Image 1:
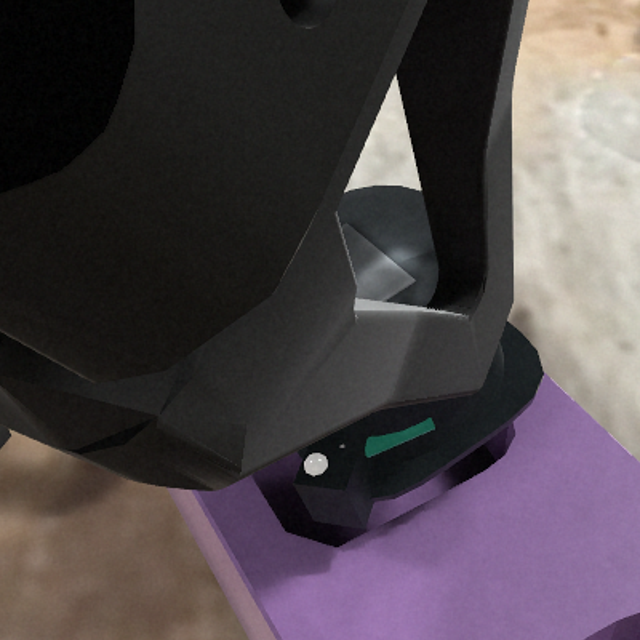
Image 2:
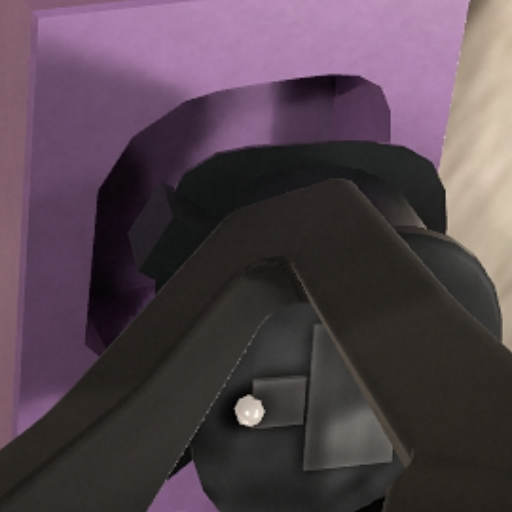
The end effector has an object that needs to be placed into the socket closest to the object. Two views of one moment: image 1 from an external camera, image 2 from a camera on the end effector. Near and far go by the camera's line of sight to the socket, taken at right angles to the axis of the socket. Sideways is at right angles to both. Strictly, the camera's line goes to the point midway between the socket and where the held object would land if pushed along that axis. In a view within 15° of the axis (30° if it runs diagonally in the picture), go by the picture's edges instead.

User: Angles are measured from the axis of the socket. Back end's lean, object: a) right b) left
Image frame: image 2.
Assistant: b
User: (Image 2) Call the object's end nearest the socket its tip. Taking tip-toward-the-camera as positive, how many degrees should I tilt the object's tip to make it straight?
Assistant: 14 degrees
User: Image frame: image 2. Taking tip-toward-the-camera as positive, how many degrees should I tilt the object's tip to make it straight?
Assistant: 14 degrees
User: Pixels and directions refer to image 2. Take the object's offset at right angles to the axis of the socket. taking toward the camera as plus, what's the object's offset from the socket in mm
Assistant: -4.1 mm
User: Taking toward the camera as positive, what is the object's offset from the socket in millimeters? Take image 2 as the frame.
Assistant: -4.1 mm
